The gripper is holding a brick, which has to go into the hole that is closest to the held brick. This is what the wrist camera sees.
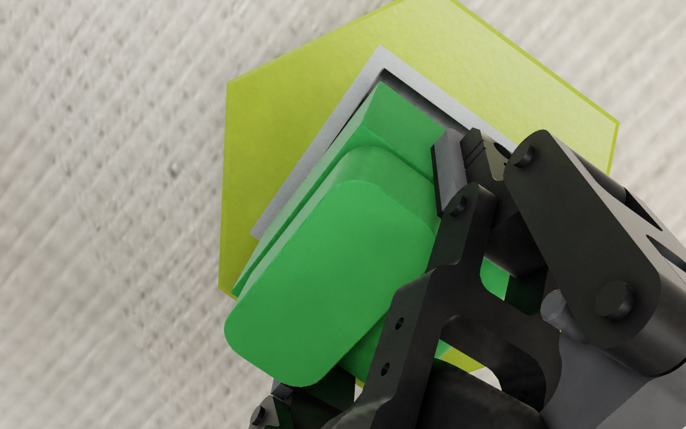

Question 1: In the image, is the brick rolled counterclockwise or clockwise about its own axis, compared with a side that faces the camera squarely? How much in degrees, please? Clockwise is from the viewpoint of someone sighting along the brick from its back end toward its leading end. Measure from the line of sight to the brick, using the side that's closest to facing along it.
Clockwise, 27 deg
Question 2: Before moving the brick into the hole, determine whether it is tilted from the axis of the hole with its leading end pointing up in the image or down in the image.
Up
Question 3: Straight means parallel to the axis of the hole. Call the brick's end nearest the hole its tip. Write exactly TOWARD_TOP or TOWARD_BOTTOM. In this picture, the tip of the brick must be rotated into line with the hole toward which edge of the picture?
TOWARD_BOTTOM
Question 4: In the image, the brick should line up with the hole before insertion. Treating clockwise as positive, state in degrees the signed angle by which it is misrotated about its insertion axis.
+2°
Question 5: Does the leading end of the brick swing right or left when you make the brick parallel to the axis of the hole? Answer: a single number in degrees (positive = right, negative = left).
-3
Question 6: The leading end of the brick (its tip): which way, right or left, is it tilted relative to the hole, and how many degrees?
Right, 3°
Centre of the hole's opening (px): (405, 211)
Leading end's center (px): (401, 220)
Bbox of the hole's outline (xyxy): [268, 67, 552, 341]
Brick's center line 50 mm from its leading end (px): (382, 313)
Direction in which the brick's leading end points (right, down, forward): [0.17, -0.45, 0.88]
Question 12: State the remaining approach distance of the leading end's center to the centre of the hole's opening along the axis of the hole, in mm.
Hard to tell when looking along the axis: roughly 6 to 30 mm. A look from the side would settle it.
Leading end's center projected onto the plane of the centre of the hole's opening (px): (402, 211)
